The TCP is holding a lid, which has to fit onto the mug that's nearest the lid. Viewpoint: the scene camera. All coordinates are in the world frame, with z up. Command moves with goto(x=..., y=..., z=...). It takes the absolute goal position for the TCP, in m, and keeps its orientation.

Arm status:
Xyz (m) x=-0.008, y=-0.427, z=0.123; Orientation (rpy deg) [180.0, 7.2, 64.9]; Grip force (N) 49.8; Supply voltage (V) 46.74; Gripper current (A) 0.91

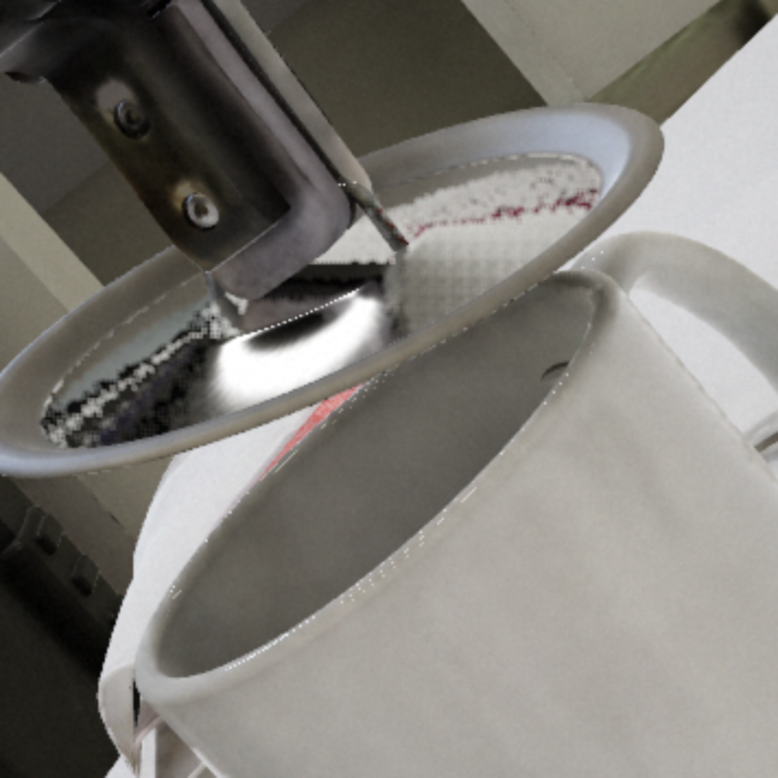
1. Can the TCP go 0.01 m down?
goto(x=-0.008, y=-0.427, z=0.113)
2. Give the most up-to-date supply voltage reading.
46.74 V
